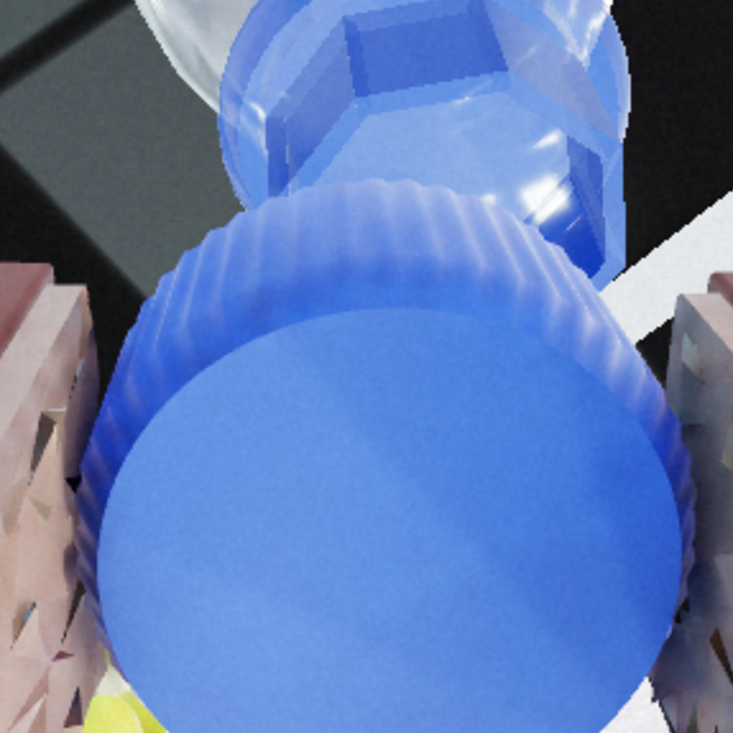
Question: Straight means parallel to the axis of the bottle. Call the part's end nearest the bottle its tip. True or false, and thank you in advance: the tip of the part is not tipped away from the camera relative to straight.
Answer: False

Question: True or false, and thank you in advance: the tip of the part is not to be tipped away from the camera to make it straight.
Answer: True

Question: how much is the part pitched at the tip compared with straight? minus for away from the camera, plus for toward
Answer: -17°

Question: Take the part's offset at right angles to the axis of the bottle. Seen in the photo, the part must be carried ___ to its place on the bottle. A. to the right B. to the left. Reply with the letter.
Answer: A

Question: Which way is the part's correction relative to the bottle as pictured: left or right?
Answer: Right

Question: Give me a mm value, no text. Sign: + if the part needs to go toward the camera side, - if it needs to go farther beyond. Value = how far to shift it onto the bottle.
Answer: 1.0

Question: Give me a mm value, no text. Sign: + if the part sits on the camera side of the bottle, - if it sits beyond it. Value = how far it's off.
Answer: -1.0
